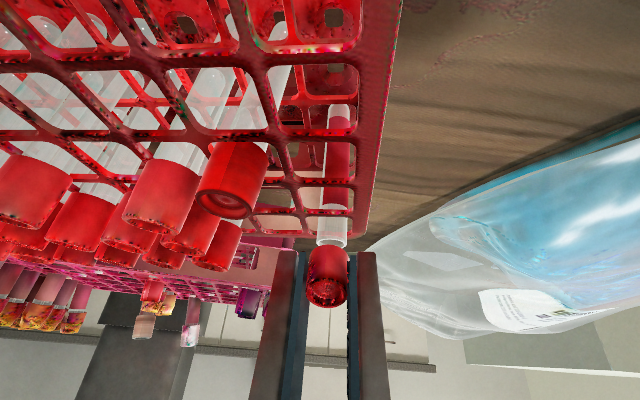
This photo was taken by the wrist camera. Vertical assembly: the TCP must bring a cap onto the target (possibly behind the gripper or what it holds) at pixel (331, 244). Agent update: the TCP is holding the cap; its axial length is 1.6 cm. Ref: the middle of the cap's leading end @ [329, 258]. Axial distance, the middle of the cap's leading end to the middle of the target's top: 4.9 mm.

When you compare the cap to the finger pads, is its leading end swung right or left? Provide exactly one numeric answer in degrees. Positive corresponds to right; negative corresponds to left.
0
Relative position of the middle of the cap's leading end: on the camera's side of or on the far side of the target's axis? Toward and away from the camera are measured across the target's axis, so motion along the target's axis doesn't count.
Far side
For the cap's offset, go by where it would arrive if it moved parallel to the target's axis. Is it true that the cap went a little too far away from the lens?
Yes
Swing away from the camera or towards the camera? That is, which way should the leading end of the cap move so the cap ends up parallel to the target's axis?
Towards
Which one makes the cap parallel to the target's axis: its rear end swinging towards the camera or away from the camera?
Away
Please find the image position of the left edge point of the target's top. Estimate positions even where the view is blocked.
[315, 243]
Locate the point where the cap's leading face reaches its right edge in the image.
[348, 260]
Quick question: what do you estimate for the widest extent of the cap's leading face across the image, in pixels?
39
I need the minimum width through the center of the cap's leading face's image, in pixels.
29
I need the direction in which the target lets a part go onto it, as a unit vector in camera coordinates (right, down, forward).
[0.07, -0.87, 0.50]
